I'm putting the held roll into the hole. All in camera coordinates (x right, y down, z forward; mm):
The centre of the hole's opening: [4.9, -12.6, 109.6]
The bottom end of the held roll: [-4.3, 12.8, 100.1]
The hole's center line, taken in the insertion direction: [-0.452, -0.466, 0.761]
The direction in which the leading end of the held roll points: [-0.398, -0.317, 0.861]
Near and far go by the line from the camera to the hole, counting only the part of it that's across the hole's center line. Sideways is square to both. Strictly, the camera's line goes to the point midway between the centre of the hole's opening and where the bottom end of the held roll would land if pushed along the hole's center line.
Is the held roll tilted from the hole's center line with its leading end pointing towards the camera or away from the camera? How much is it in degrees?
away, 10°
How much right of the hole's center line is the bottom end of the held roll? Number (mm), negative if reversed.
-24
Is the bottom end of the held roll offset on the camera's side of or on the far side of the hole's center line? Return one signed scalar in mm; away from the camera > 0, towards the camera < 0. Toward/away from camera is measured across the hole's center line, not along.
3
